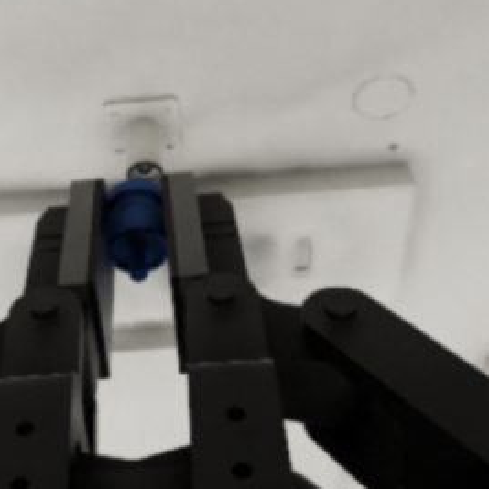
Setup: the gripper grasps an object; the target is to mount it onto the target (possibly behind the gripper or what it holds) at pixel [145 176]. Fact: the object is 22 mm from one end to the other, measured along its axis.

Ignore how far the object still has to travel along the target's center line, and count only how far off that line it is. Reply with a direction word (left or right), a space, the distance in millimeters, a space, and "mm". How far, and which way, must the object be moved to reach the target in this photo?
right 2 mm
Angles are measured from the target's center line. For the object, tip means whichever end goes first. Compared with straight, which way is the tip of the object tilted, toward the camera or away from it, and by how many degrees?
Away from the camera, 9°
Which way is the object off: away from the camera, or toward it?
toward
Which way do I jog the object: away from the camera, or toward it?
away
